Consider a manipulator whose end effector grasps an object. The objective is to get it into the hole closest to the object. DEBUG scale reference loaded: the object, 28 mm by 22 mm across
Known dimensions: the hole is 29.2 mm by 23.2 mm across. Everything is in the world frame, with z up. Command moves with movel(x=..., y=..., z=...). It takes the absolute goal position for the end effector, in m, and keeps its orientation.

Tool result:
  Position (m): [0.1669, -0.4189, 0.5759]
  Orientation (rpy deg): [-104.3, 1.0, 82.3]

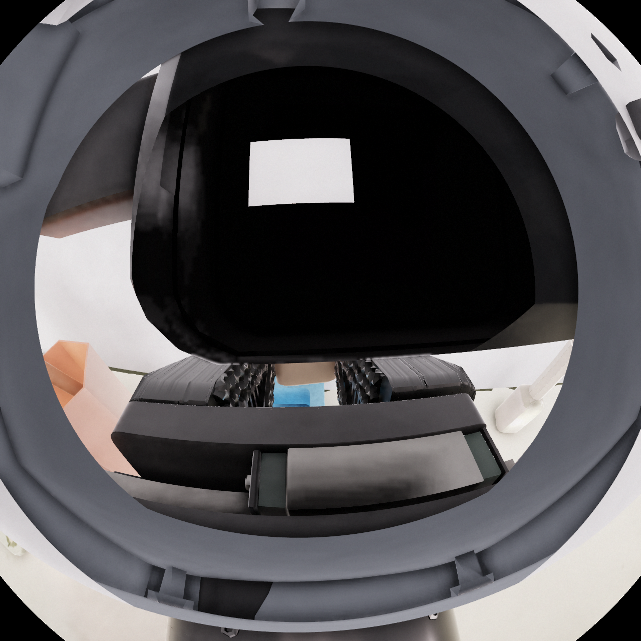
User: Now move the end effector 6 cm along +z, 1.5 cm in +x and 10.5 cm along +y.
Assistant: movel(x=0.1819, y=-0.3139, z=0.6359)
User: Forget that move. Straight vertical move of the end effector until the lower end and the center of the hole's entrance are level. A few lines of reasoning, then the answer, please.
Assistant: Now at [0.1669, -0.4189, 0.5759]
Move by [0.0000, 0.0000, -0.0307]
x: 0.1669 + 0.0000 = 0.1669
y: -0.4189 + 0.0000 = -0.4189
z: 0.5759 - 0.0307 = 0.5452
So: movel(x=0.1669, y=-0.4189, z=0.5452)
